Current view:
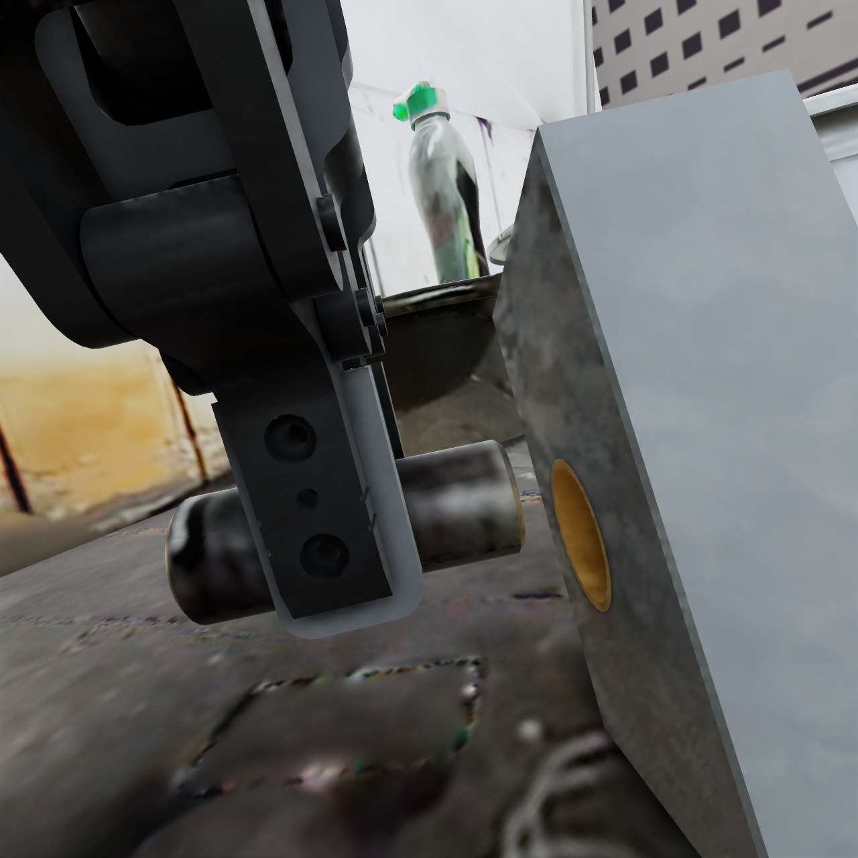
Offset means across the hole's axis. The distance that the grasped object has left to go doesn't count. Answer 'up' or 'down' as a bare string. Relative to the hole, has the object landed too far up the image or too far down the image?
up
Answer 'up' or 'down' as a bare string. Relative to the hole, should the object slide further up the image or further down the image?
down
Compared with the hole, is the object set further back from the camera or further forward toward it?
Further back
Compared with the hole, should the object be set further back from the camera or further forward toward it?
Further forward
